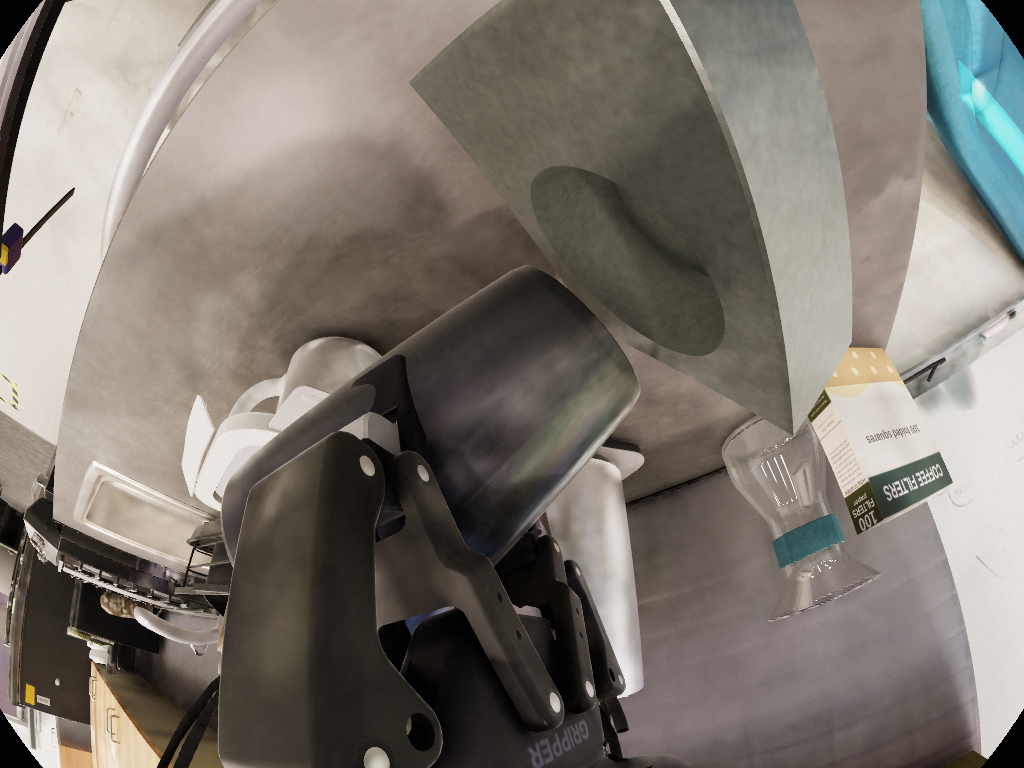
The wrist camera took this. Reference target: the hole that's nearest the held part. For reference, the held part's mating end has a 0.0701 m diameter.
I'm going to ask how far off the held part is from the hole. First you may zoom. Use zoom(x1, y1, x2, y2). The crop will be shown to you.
zoom(340, 10, 810, 480)
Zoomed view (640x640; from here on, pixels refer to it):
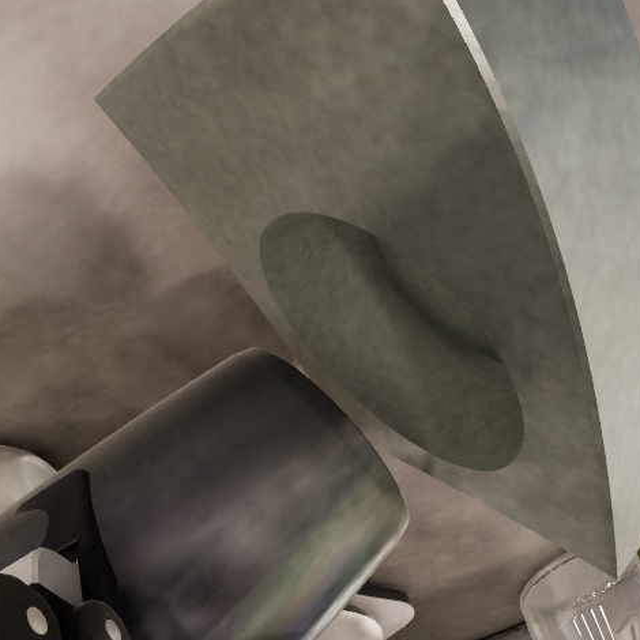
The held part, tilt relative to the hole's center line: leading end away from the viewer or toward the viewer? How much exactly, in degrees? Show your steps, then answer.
If it were straight, the held part would be seen about 76° from end-on
It's seen about 77° from end-on
Its back end leans 77 - 76 = 1° away from the viewer, so its leading end points toward the viewer
=> toward, 1°
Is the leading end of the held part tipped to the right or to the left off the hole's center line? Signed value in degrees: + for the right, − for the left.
4
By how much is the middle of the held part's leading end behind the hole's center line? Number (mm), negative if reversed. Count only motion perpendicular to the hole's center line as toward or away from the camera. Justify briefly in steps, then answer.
Leading end at (325, 439), hole at (382, 351)
Gap along the axis ≈ 18.0 mm
Pushed straight in, it lands at (372, 390)
Its miss has a component of 34.6 px away from the viewer
Scale that way ≈ 1.54 px/mm
Offset = 34.6 / 1.54 = 22.5 mm
=> 22.5
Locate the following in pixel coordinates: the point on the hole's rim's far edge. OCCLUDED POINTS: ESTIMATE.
(347, 391)
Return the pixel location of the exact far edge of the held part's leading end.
(309, 454)
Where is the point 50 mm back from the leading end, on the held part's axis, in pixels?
(175, 573)
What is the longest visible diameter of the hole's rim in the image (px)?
341 px
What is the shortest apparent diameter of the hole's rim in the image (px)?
141 px
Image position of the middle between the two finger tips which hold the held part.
(137, 548)
